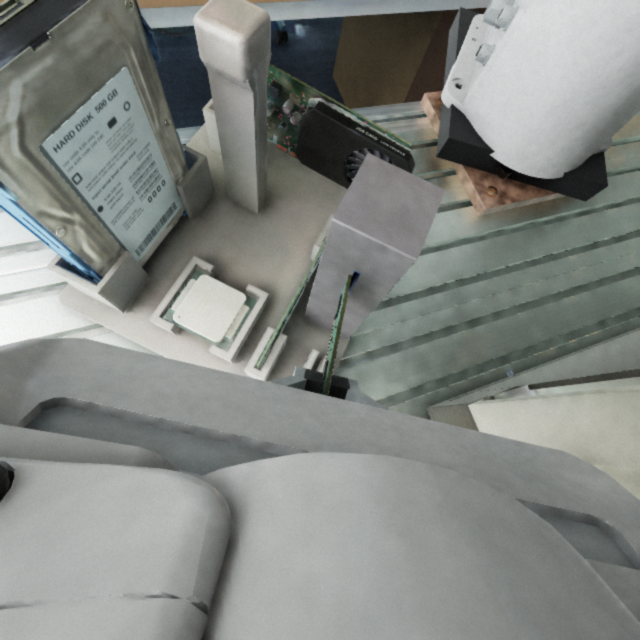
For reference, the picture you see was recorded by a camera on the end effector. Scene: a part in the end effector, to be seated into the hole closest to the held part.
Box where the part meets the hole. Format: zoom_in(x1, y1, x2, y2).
zoom_in(220, 210, 400, 390)
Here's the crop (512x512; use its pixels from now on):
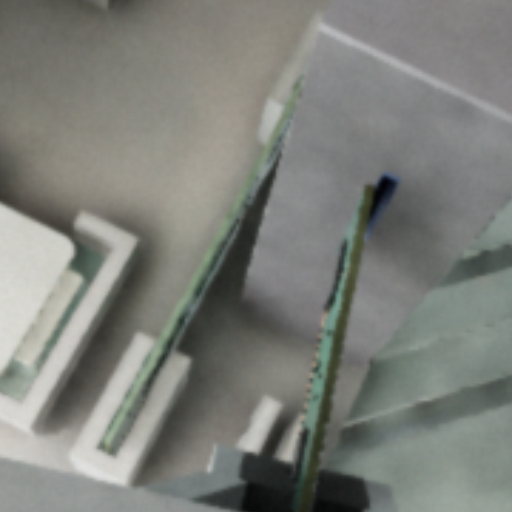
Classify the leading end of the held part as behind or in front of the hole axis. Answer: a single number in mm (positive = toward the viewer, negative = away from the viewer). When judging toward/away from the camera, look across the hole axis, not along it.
+3
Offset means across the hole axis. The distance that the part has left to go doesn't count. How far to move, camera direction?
3 mm away from the camera.
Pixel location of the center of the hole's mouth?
x=369, y=213
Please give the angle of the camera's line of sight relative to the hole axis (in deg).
63 degrees
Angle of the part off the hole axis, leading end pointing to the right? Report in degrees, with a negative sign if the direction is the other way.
-13
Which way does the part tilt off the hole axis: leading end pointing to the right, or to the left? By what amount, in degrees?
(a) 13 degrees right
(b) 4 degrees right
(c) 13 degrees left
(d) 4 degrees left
c
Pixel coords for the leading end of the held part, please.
x=354, y=220
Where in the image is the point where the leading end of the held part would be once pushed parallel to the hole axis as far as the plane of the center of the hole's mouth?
x=362, y=203
